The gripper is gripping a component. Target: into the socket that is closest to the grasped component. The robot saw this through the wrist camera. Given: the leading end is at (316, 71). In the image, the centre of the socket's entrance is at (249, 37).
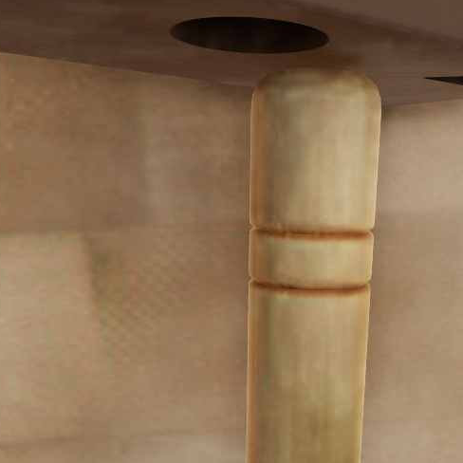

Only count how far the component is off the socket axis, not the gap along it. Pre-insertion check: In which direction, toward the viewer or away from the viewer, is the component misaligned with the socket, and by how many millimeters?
Away from the viewer, 10.1 mm
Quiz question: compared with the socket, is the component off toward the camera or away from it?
Away from it
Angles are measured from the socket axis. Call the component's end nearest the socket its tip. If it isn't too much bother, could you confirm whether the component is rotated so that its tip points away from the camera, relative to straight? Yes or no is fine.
No
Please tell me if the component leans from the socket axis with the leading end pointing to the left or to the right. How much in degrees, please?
Left, 1°
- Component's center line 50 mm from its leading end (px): (306, 428)
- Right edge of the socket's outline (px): (329, 41)
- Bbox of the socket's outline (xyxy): [169, 16, 329, 53]
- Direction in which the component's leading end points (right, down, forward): [0.02, -0.97, -0.23]
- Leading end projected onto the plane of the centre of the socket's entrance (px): (317, 57)
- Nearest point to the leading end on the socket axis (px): (249, 53)
